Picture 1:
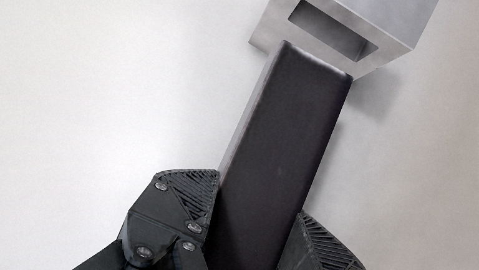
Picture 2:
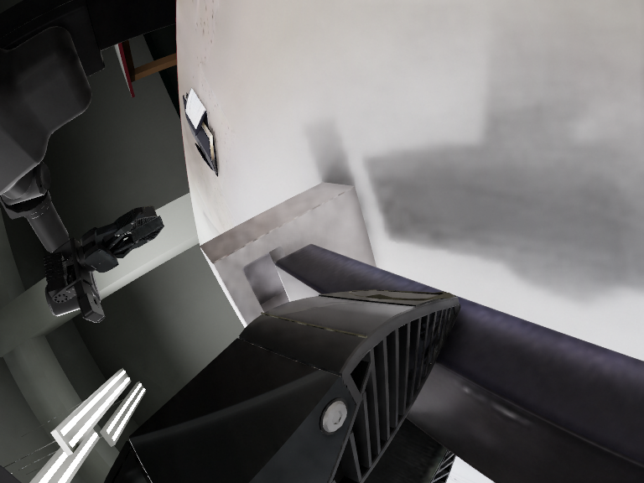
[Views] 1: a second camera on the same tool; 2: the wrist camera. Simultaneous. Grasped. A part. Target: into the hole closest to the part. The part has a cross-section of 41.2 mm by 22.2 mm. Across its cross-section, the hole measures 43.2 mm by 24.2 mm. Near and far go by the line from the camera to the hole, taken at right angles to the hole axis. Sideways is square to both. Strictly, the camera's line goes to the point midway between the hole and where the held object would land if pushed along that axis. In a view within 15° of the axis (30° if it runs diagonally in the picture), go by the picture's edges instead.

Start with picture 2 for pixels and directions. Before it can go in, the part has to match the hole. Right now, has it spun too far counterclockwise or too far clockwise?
clockwise
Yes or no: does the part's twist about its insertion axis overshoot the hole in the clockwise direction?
Yes
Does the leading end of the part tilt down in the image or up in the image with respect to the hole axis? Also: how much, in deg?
down, 1 degree
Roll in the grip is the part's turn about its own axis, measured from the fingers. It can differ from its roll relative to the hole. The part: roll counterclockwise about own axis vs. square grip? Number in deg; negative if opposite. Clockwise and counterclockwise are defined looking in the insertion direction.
-5
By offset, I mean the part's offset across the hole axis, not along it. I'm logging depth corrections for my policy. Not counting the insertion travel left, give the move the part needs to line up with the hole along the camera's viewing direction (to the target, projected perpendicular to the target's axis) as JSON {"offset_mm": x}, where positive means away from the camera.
{"offset_mm": -4}
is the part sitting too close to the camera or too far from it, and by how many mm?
too far from the camera, 4 mm
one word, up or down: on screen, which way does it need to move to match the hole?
down
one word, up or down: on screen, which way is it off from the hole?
up
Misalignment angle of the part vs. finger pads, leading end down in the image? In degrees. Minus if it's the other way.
0
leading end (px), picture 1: (310, 64)
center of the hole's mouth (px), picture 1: (330, 32)
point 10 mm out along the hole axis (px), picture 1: (321, 49)
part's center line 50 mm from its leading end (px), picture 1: (273, 151)
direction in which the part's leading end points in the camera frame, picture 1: [0.40, -0.90, 0.17]
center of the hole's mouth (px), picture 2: (276, 289)
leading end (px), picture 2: (305, 287)
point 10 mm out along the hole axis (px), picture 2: (284, 296)
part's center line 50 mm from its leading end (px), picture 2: (362, 323)
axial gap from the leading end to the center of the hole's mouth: 14 mm
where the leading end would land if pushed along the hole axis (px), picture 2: (293, 278)
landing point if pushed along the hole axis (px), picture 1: (323, 41)
